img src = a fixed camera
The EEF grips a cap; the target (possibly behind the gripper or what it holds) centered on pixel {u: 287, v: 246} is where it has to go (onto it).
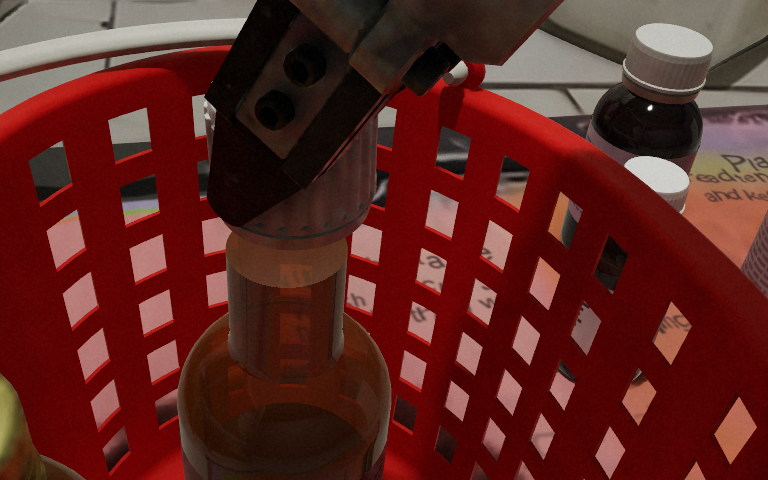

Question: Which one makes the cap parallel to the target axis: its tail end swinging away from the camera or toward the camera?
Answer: Away

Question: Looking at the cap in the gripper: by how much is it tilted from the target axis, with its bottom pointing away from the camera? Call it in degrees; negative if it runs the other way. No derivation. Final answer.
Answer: +3

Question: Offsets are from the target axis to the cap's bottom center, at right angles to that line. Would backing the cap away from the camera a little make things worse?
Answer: Yes

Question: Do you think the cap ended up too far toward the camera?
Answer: No

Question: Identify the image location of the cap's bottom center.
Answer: [294, 200]

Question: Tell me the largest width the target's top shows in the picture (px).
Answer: 122 px

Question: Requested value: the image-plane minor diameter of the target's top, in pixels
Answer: 78 px

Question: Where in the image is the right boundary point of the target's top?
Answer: [348, 247]

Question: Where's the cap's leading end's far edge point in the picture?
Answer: [295, 154]

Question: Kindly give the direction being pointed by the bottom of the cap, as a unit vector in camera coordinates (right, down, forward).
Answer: [-0.05, 0.74, 0.67]

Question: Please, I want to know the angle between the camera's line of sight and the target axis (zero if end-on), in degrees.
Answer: 50°

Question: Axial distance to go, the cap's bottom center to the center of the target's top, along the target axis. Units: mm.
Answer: 6 mm

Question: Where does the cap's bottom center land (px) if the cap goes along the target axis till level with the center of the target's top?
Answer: [294, 222]
